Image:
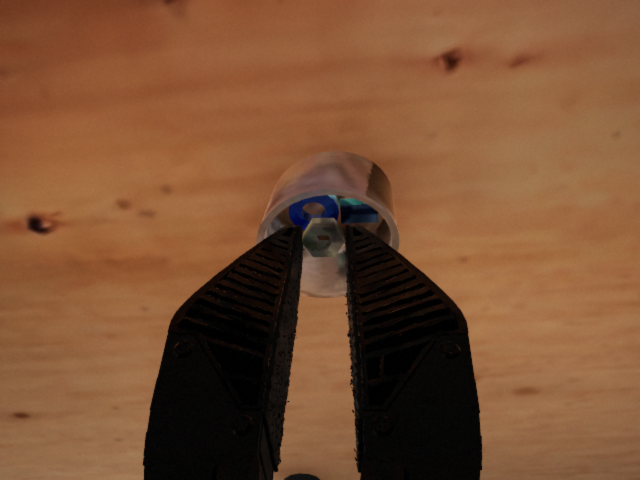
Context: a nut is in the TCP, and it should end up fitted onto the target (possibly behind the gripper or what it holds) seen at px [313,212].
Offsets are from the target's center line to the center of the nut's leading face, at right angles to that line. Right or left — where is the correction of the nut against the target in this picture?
Left
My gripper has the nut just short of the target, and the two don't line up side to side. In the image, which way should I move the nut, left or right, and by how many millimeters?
Left, 3.3 mm
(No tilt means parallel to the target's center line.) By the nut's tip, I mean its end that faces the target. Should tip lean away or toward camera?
toward
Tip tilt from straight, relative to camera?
5° away from the camera.
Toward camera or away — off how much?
2.4 mm away from the camera.
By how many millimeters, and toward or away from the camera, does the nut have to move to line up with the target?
2.4 mm toward the camera.
